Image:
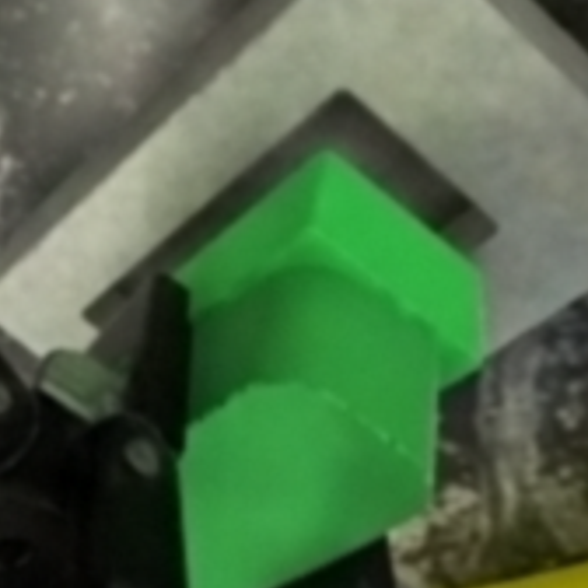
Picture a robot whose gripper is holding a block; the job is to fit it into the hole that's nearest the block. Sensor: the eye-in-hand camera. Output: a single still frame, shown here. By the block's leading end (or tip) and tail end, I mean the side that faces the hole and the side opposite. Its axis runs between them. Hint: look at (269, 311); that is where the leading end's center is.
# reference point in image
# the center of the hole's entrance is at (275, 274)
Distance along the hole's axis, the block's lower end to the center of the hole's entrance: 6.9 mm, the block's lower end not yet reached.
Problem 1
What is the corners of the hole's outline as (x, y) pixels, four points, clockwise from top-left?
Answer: (77, 314), (342, 84), (503, 229), (221, 428)

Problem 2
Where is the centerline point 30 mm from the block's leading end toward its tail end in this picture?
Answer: (231, 466)

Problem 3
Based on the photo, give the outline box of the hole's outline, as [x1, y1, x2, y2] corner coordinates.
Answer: [77, 84, 503, 428]

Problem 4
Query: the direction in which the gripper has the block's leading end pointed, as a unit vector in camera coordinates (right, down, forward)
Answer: [0.24, -0.51, 0.83]

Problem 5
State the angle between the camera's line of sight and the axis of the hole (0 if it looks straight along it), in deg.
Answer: 38 deg

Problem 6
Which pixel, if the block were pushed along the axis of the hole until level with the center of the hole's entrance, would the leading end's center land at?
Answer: (273, 285)

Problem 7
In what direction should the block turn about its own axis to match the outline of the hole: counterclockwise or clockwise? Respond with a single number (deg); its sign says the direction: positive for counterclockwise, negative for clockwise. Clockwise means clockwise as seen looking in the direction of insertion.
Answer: -2

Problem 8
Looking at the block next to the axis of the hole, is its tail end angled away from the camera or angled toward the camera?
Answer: Away

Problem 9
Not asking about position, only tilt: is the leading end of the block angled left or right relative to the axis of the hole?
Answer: Right

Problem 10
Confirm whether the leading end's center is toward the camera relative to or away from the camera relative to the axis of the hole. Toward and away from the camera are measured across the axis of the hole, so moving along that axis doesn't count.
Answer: Away
